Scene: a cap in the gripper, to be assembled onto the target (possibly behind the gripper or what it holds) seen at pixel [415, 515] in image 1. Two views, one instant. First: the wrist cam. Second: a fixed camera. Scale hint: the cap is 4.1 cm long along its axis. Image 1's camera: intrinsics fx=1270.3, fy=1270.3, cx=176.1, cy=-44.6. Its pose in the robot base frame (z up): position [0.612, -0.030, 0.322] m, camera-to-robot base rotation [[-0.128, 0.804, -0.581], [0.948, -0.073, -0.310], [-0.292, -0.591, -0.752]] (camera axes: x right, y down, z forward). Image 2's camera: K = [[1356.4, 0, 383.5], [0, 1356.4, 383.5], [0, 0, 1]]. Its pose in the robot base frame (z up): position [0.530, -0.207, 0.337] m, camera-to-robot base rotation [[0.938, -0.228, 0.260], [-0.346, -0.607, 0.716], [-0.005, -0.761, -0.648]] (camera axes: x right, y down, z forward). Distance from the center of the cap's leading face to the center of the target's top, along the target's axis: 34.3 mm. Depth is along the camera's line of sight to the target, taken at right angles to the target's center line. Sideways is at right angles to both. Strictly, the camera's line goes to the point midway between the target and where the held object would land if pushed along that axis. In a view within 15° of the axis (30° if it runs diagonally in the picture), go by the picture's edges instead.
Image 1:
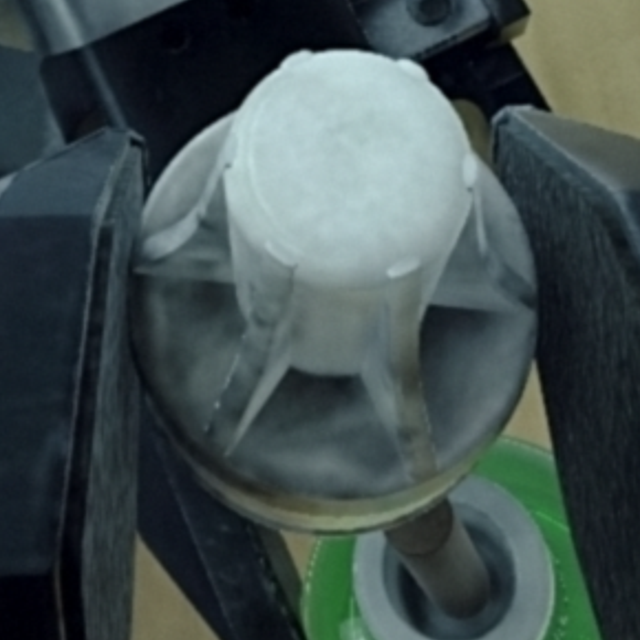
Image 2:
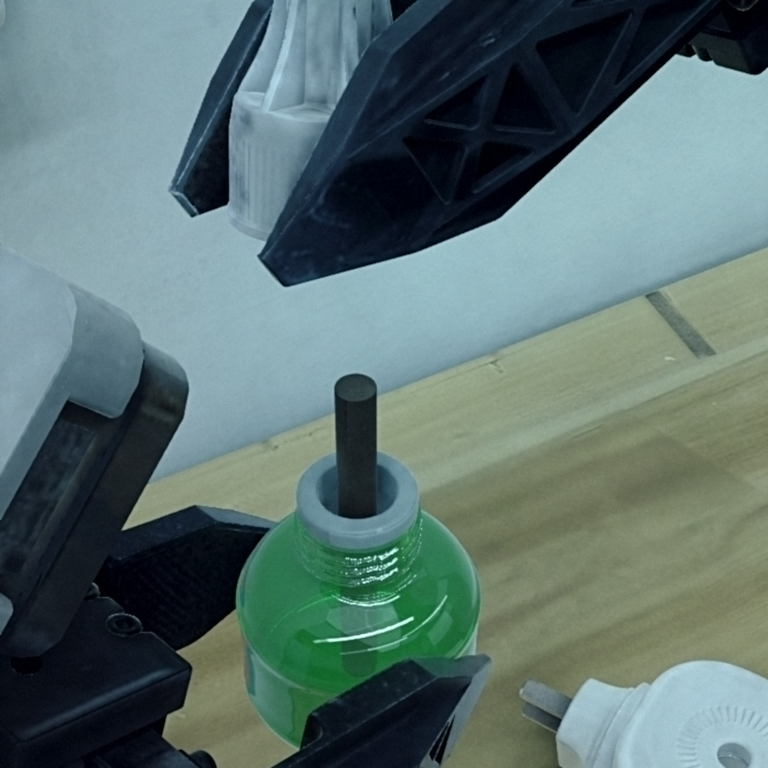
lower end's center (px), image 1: (321, 334)
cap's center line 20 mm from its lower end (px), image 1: (332, 267)
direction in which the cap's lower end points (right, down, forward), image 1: [0.07, 0.47, 0.88]
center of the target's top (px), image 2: (355, 386)
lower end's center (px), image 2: (326, 218)
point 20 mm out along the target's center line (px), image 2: (352, 285)
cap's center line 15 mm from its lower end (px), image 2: (329, 113)
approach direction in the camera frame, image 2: [0.01, 0.76, 0.65]
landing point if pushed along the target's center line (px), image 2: (333, 400)
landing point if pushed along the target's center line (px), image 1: (395, 465)
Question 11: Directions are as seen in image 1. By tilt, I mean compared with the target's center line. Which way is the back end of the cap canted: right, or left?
It's canted right.
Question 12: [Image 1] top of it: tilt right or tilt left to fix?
left
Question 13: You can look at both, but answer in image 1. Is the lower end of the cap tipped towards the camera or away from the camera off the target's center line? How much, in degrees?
14.7° away
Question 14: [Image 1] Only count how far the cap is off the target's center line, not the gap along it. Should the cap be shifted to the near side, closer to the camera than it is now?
Yes
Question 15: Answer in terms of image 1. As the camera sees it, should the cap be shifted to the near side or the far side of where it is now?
the near side
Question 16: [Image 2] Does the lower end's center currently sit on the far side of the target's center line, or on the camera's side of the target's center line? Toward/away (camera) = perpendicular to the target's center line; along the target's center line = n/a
camera's side
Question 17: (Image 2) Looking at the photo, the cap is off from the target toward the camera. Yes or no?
Yes
